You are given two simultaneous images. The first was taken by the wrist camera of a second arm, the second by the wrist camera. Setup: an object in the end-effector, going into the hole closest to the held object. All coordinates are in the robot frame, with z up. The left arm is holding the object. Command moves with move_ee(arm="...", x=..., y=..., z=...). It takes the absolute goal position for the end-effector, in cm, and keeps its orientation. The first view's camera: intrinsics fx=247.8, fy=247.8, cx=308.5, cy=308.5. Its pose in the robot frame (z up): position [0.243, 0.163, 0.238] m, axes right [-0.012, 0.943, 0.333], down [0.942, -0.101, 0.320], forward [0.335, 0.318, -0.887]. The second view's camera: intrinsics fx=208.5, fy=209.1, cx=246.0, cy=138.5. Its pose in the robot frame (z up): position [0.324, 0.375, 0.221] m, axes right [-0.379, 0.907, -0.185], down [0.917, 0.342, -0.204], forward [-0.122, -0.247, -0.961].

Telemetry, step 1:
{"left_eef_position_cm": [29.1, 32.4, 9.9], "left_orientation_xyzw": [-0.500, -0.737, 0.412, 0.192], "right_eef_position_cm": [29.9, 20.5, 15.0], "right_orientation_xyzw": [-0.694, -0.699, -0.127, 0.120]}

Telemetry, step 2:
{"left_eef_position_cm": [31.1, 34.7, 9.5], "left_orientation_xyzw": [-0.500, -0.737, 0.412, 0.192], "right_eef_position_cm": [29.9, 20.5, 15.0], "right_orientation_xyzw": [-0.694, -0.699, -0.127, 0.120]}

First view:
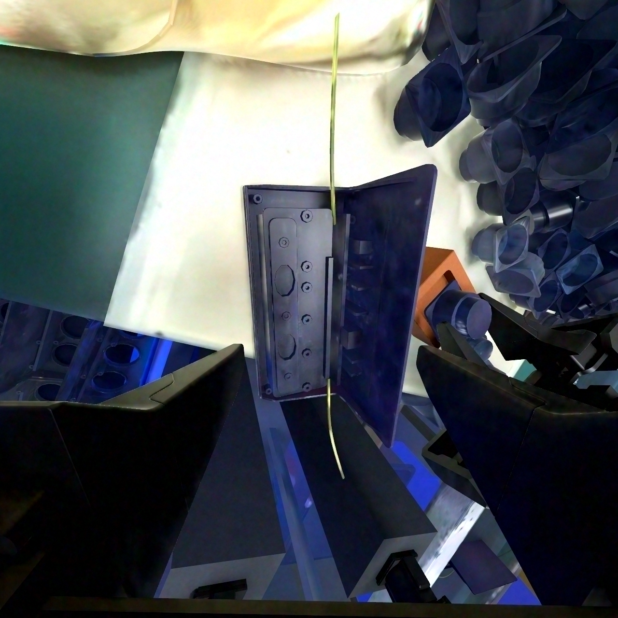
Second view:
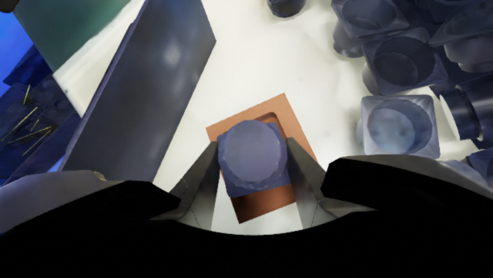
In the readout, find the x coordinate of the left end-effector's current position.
31.1 cm
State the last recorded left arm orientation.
[-0.500, -0.737, 0.412, 0.192]
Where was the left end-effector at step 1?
[29.1, 32.4, 9.9]
